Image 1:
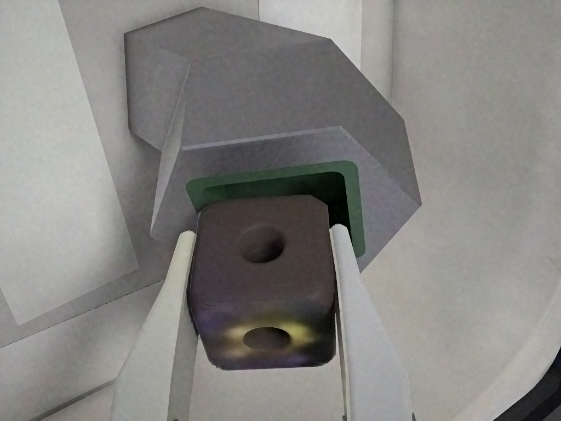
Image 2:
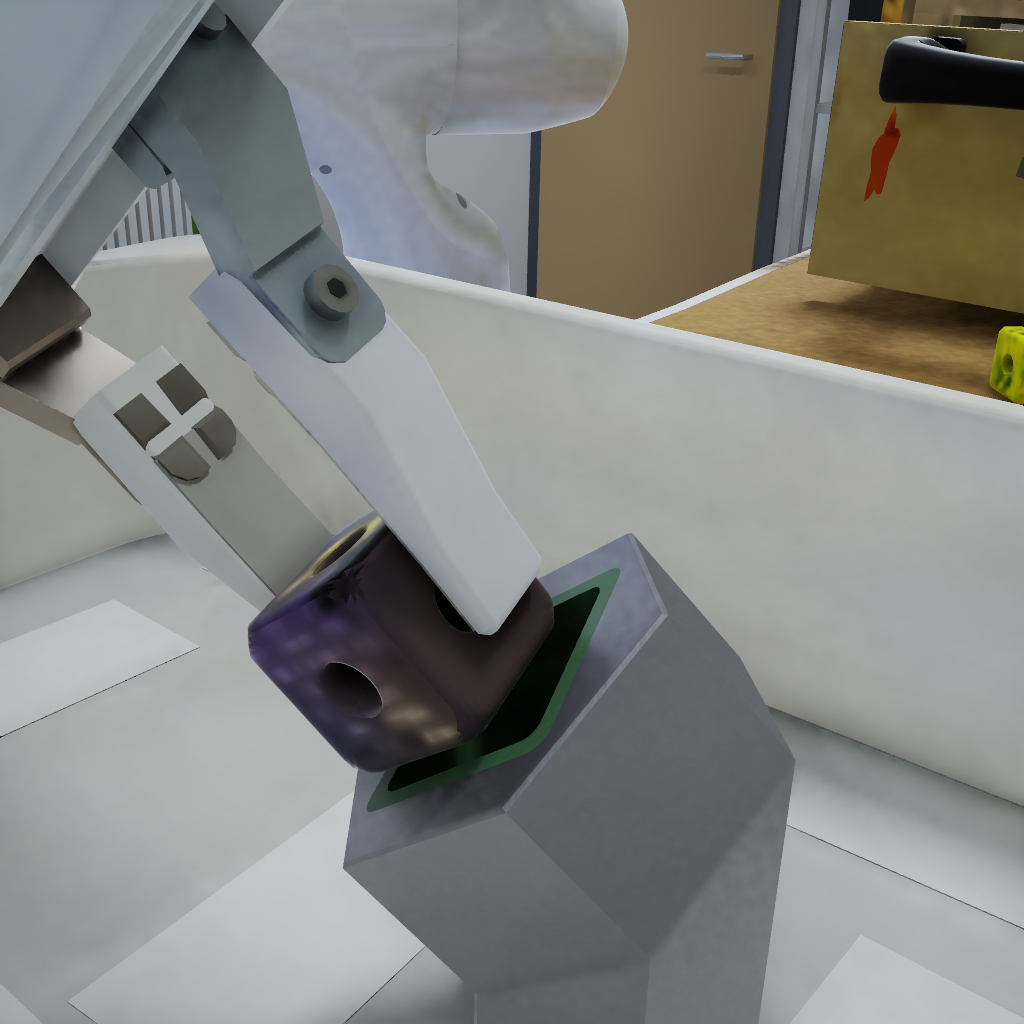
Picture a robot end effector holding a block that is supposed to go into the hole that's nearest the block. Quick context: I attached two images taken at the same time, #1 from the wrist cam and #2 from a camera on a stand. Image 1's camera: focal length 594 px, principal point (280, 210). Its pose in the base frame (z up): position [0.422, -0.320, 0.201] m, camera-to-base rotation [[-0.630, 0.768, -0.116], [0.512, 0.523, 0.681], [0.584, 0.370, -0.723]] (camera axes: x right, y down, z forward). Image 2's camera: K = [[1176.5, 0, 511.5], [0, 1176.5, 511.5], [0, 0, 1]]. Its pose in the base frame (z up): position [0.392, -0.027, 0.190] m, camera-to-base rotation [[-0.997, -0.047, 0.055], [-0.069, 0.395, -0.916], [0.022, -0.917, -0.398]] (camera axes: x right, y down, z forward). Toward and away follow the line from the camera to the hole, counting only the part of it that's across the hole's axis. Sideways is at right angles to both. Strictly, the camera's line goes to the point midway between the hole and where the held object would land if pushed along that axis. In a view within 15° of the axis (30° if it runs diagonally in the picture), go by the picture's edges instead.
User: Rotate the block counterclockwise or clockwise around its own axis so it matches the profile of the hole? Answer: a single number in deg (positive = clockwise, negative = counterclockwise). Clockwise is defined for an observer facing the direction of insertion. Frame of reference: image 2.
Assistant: -5
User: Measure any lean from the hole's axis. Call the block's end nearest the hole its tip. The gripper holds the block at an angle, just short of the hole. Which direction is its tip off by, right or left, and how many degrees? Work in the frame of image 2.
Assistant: Left, 3 degrees
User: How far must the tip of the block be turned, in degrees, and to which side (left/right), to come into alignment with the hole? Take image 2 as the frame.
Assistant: 3 degrees, right
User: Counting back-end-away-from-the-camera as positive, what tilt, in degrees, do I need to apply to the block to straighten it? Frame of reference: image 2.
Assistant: -3 degrees
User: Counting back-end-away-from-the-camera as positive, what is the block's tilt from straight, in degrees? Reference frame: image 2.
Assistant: 3 degrees
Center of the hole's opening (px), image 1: (282, 222)
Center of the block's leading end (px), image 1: (268, 233)
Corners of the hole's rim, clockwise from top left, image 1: (199, 187), (343, 169), (353, 252), (232, 265)
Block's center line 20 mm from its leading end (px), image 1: (267, 292)
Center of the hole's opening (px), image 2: (494, 687)
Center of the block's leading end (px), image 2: (465, 697)
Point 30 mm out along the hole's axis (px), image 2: (378, 566)
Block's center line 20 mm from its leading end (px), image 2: (392, 613)
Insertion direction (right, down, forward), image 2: [0.65, 0.72, 0.26]
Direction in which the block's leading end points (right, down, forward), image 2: [0.62, 0.76, 0.21]
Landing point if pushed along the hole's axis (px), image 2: (472, 704)
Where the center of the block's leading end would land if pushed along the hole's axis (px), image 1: (268, 228)
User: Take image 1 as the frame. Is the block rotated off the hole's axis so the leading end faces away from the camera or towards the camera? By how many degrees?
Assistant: 4° away
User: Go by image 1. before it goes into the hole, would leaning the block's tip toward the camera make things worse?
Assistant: no
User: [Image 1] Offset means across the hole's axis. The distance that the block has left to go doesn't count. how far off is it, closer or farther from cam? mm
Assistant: farther, 3.1 mm
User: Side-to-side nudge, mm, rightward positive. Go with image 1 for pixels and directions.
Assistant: 4.1 mm
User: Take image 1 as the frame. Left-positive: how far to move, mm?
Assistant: -4.1 mm
